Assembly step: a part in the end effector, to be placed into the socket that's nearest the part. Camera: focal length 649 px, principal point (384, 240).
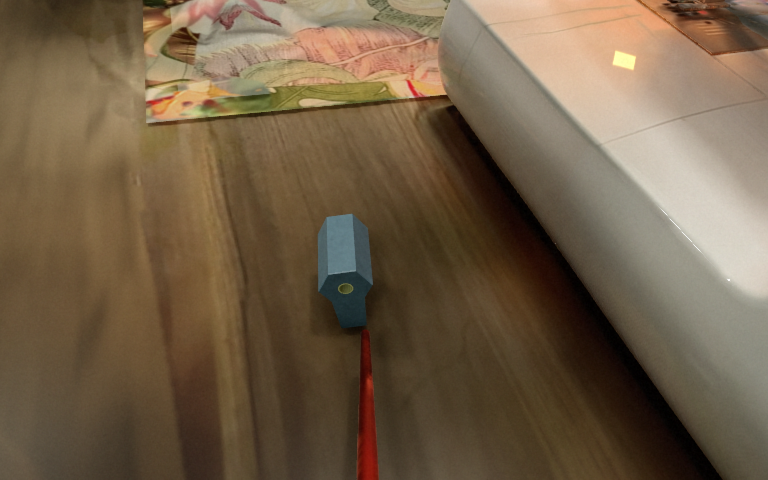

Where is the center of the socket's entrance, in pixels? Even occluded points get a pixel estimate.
(345, 288)

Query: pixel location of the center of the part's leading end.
(365, 332)

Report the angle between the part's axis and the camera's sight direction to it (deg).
35°

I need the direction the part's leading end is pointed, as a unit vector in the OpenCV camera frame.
[-0.03, -0.46, 0.89]

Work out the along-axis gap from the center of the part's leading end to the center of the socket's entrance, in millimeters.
20 mm

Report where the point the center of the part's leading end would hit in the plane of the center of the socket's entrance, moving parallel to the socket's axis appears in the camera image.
(362, 291)

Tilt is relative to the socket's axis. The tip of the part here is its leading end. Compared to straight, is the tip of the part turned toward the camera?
No

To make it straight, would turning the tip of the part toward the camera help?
Yes

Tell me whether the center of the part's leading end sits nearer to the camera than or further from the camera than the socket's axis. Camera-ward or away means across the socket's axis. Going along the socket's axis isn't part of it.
further

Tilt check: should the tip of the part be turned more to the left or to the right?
left

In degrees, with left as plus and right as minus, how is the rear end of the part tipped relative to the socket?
+3°

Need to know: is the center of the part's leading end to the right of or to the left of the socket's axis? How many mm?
right, 7 mm

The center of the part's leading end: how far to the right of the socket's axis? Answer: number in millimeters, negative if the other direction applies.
7
